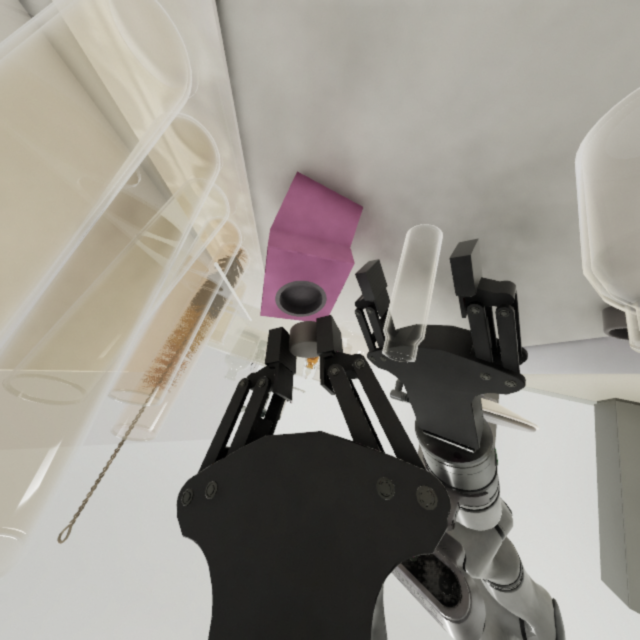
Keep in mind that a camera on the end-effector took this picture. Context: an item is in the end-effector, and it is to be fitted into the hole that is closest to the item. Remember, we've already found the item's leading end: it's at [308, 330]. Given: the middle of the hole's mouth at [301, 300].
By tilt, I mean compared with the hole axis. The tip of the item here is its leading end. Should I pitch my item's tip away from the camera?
Yes.

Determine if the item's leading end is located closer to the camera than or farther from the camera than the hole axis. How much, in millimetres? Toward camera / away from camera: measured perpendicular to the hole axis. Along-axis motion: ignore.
3.4 mm farther

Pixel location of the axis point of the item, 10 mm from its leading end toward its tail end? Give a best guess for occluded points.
[308, 346]

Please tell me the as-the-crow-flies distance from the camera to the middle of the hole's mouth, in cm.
12.8 cm

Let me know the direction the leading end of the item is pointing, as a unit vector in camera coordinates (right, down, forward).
[-0.04, -0.83, 0.56]

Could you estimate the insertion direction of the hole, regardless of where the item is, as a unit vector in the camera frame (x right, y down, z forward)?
[-0.07, -0.78, 0.62]

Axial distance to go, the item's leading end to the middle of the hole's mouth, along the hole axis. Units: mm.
19.9 mm

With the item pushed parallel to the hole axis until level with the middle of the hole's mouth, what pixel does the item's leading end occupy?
[307, 304]

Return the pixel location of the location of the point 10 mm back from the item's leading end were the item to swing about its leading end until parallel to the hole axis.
[308, 346]

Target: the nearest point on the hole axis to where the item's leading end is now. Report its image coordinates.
[301, 327]

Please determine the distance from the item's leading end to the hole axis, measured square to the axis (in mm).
5.0
